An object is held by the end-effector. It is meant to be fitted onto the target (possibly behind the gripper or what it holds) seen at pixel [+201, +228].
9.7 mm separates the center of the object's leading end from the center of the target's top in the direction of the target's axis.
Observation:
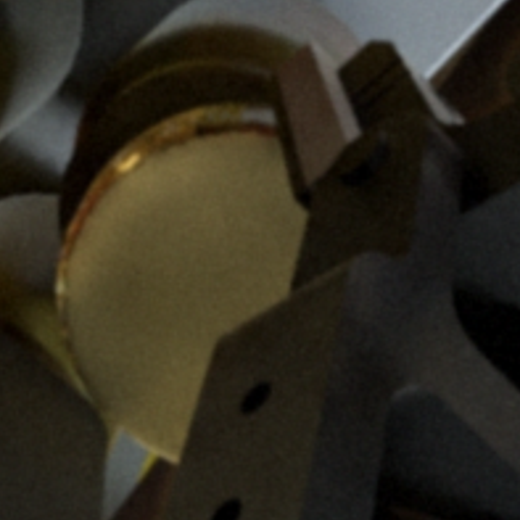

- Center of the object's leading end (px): [247, 286]
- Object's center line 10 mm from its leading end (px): [239, 311]
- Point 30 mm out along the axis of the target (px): [163, 309]
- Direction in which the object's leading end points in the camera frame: [0.15, -0.34, 0.93]
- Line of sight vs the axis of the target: 21.3°
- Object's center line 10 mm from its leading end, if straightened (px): [238, 315]
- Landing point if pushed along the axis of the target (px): [255, 261]

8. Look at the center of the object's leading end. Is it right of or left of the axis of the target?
Right

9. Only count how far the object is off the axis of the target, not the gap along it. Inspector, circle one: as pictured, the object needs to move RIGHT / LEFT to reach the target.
Left

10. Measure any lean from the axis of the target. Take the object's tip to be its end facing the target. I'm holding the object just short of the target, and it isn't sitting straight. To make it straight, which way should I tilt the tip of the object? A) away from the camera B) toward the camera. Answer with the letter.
B

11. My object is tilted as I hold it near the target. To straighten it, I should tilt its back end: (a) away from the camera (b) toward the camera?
a

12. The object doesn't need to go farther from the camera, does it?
No, it doesn't.

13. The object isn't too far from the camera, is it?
Yes, it is.
